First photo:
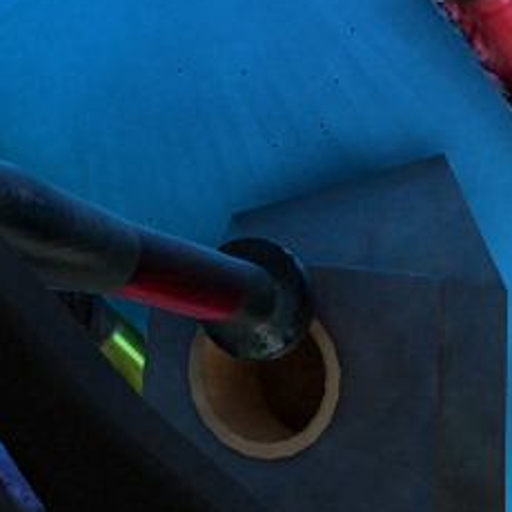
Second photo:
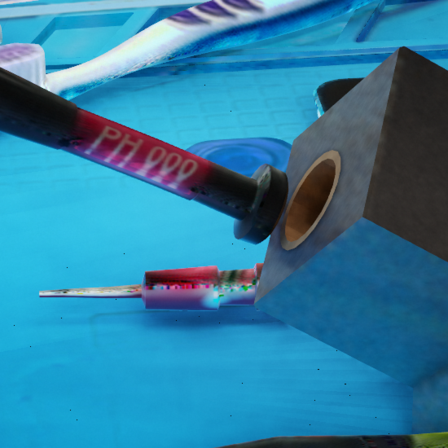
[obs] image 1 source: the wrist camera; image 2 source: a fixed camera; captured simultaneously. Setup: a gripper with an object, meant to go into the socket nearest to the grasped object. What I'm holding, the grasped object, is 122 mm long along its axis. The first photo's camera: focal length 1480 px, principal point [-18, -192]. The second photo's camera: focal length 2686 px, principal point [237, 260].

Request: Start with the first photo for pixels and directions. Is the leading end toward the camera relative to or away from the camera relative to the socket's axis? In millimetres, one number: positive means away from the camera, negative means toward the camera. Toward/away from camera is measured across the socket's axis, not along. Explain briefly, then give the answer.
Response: The first photo: leading end at [264, 301], socket at [262, 372]
The second photo: leading end at [272, 209], socket at [309, 200]
Let g be the gap along the axis, d the offset away from the first photo's camera, and s the offset downward in the first photo
s ≈ -8.5 mm
In the first photo it looks -0.7 mm out along the axis: 0.35 g + 0.94 d + 0.06 s = -0.7
In the second photo it looks 5.1 mm out along the axis: 0.94 g - 0.22 d - 0.24 s = 5.1
Solving: g = 3.0 mm, d = -1.3 mm
Answer: -1.3
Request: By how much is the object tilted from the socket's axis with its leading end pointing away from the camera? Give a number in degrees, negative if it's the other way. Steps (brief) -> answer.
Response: If it were straight, the object would be seen about 20° from end-on
It's seen about 24° from end-on
Its rear end leans 24 - 20 = 4° away from the camera, so its leading end points toward the camera
Answer: -4
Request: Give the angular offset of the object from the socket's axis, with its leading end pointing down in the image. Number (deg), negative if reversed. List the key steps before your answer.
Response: Leading end at [264, 301]
50 mm back along its center line: [63, 243]
If it were straight, that would be at [87, 278]
The difference has a component of 33.6 px up in the image
At about 10.38 px/mm, that's 33.6 / 10.38 = 3.2 mm
Its rear end leans asin(3.2 / 50) = 4° that way, so its leading end points down in the image
Answer: 4
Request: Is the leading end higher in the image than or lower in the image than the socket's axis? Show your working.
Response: Leading end at [264, 301], socket at [262, 372]
Gap along the axis ≈ 2.9 mm
Pushed straight in, it lands at [272, 302]
Its miss has a component of 70.8 px up in the image
Scale that way ≈ 8.29 px/mm
Offset = 70.8 / 8.29 = 8.5 mm
Answer: Higher
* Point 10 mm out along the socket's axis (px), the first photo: [233, 371]
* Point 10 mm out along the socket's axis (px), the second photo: [263, 175]
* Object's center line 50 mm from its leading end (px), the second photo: [24, 107]
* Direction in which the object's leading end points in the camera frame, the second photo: [0.88, 0.36, 0.30]
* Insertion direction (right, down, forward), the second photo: [0.84, 0.44, 0.32]
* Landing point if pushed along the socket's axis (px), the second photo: [286, 216]
